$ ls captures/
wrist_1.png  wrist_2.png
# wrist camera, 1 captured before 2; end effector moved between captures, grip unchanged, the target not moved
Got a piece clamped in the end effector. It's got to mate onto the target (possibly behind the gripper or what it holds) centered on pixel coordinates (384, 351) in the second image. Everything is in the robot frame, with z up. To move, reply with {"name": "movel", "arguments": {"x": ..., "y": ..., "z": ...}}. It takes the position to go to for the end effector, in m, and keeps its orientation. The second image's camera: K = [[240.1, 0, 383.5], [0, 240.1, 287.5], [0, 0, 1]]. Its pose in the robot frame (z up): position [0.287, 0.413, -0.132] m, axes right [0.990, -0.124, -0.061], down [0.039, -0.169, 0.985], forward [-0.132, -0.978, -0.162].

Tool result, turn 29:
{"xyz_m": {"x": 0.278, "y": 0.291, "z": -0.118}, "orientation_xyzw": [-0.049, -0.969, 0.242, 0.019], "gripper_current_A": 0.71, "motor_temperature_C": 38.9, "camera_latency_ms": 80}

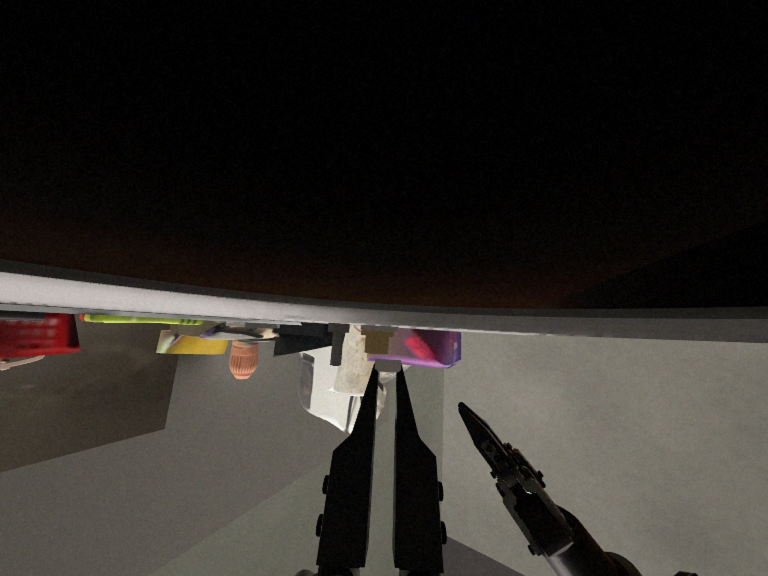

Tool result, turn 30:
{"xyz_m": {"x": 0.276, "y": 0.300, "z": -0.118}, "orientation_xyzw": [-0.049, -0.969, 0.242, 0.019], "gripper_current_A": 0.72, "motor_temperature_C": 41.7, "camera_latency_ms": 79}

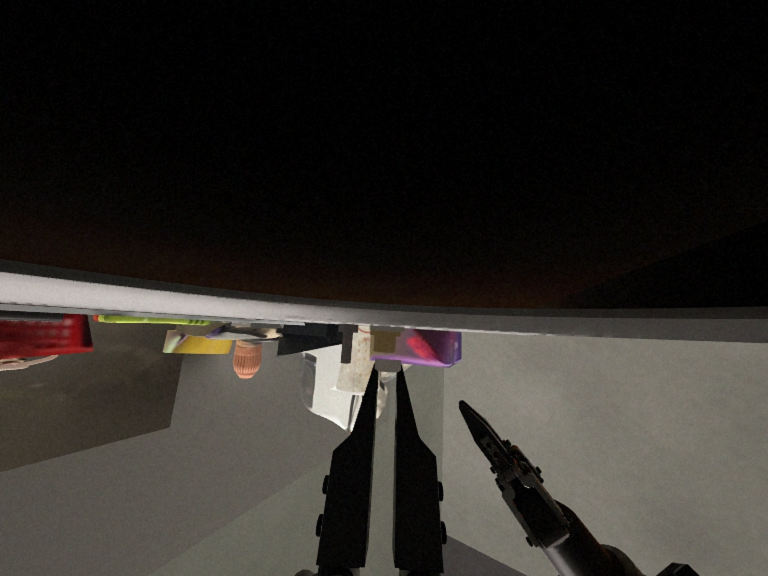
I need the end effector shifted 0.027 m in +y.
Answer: {"name": "movel", "arguments": {"x": 0.276, "y": 0.327, "z": -0.118}}
